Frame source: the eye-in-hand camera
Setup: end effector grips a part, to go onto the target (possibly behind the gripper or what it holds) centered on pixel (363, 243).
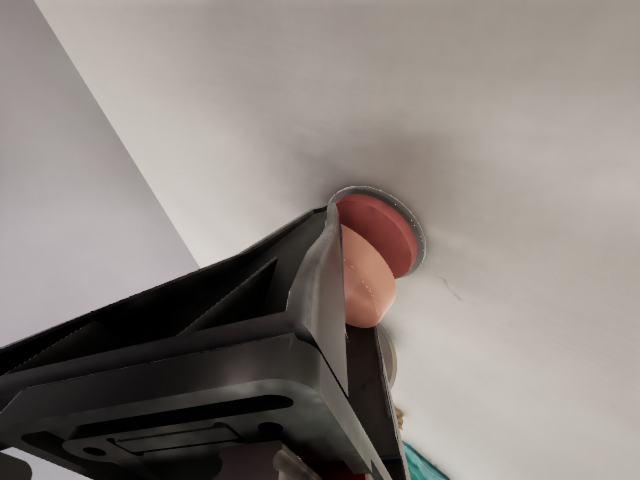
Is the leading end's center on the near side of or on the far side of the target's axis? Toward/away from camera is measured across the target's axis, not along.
far side
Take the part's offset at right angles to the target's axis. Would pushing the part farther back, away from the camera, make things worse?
Yes
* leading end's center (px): [343, 266]
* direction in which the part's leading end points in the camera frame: [0.62, -0.60, 0.51]
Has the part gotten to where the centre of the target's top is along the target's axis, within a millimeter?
no
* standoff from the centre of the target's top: 13 mm
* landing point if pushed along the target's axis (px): [358, 249]
